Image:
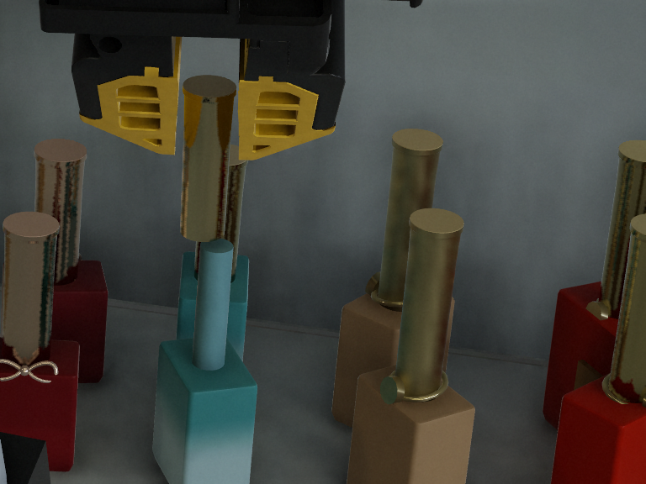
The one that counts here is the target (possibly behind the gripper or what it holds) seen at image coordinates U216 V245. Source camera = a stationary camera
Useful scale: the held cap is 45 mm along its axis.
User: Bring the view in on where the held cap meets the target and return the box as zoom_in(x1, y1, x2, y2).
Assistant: zoom_in(110, 140, 280, 310)
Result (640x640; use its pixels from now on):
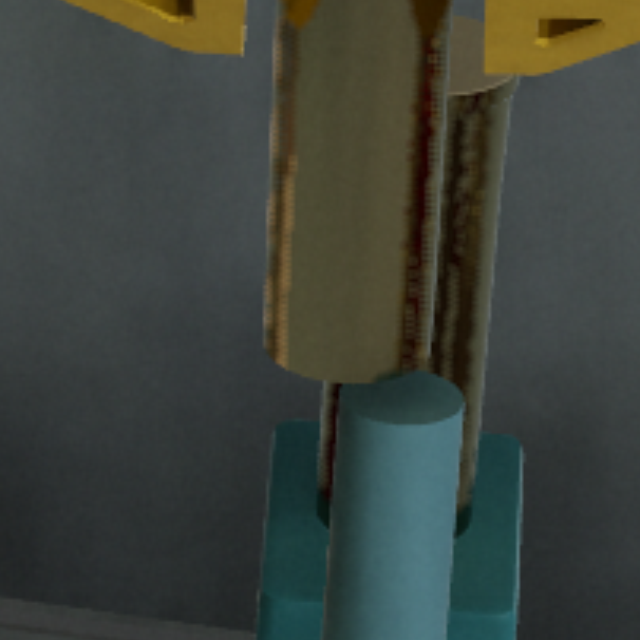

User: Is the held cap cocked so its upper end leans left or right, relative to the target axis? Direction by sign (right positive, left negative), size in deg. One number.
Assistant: -1

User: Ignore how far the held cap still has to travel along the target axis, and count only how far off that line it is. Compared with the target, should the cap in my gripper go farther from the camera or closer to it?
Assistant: It should go closer to the camera.

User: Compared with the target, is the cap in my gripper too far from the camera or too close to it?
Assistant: It's too far from the camera.

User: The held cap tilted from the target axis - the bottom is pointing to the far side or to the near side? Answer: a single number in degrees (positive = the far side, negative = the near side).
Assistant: 0
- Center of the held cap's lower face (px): (347, 345)
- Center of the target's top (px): (402, 396)
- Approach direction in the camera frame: [-0.09, 0.89, 0.45]
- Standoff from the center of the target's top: 1.8 mm
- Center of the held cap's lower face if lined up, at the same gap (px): (403, 374)
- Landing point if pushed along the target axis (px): (345, 366)
